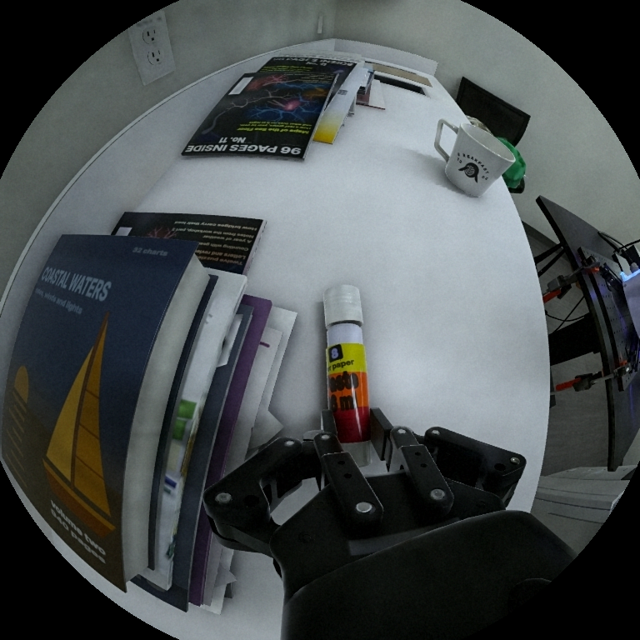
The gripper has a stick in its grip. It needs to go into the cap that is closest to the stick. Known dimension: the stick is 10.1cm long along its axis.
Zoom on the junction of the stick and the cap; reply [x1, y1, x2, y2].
[200, 290, 400, 490]
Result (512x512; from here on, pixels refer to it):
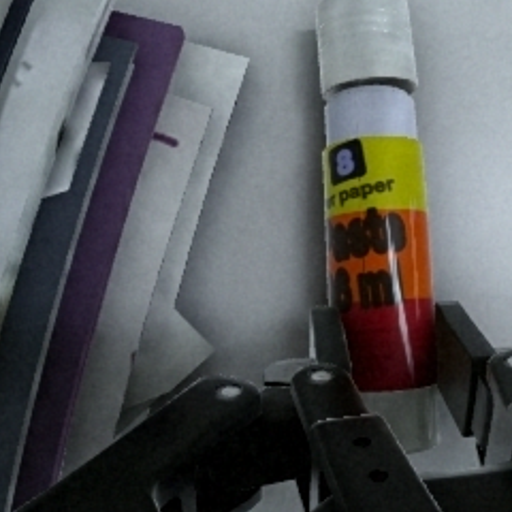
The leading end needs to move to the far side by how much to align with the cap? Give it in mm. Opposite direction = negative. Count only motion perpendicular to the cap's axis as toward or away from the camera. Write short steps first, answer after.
Leading end at [369, 99], cap at [370, 93]
Gap along the axis ≈ 1.3 mm
Pushed straight in, it lands at [368, 94]
Its miss has a component of 1.5 px to the far side
Scale that way ≈ 1.0 px/mm
Offset = 1.5 / 1.0 = 1.5 mm
=> -1.5
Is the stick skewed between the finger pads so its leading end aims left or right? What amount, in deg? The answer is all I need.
1 degree left
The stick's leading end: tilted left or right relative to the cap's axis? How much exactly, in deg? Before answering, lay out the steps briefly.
Leading end at [369, 99]
50 mm back along its center line: [379, 266]
If it were straight, that would be at [383, 266]
The difference has a component of 4.3 px left
At about 3.55 px/mm, that's 4.3 / 3.55 = 1.2 mm
Its back end leans asin(1.2 / 50) = 1° that way, so its leading end points right
=> 1 degree right
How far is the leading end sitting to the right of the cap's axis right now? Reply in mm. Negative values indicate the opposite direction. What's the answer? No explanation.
-0.5
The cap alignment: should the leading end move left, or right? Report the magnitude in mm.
0.5 mm right
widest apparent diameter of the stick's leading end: 81 px
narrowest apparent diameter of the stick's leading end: 28 px
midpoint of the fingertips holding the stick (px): [382, 336]
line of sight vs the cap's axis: 72 degrees
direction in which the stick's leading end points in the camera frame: [-0.03, -0.92, 0.39]
